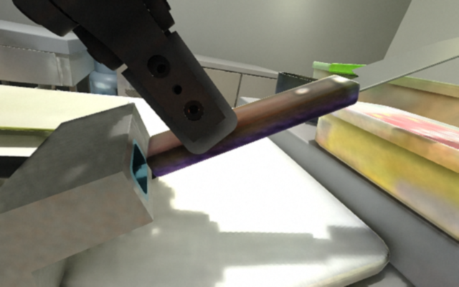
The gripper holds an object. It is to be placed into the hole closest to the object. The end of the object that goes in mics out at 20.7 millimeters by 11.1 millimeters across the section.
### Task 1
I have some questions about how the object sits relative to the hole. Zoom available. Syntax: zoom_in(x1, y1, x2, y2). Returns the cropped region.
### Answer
zoom_in(130, 50, 340, 260)
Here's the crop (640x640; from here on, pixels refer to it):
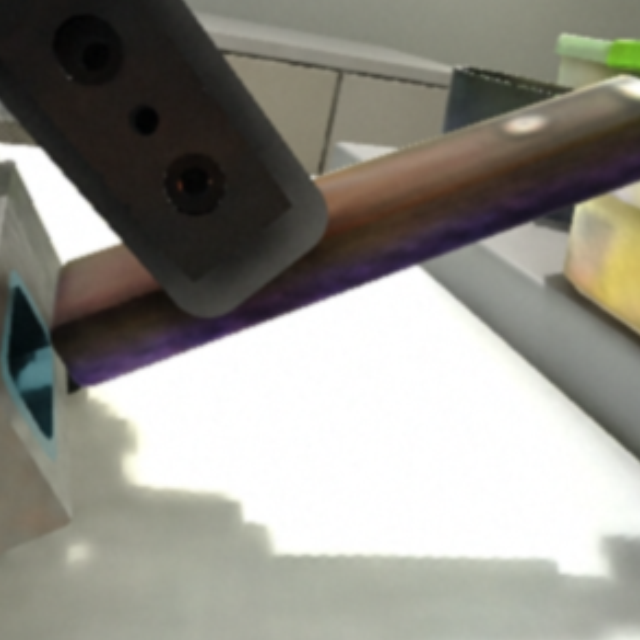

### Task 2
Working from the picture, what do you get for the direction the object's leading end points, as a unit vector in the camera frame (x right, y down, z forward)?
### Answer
[-0.94, 0.34, -0.09]

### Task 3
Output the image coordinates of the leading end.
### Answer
[64, 325]

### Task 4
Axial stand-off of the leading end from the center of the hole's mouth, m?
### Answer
0.0023 m

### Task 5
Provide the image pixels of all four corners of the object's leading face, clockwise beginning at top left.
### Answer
[52, 262], [82, 314], [76, 396], [40, 340]

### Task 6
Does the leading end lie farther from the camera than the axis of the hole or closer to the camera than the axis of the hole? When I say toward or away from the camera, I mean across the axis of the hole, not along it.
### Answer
farther

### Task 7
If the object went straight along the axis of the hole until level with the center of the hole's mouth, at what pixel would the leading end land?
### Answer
[47, 331]

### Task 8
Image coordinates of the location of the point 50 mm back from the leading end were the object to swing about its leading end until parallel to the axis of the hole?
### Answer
[374, 217]

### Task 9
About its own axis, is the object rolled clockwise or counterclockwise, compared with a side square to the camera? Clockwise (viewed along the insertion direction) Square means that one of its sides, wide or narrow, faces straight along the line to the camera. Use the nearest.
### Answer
counterclockwise

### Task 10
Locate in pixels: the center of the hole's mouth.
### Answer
[32, 357]

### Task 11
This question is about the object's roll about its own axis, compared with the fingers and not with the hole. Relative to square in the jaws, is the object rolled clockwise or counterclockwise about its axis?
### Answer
counterclockwise

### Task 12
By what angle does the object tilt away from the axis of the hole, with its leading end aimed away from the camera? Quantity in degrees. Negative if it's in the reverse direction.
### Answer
6

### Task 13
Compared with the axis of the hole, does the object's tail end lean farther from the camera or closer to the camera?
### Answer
closer

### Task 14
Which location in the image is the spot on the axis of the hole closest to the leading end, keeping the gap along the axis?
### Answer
[51, 350]

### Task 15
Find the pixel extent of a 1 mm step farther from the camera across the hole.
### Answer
2.1

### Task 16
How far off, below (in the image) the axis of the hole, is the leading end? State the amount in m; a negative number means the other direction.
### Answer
-0.0026

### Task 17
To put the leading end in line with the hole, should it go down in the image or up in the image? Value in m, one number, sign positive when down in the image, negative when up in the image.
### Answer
0.0026
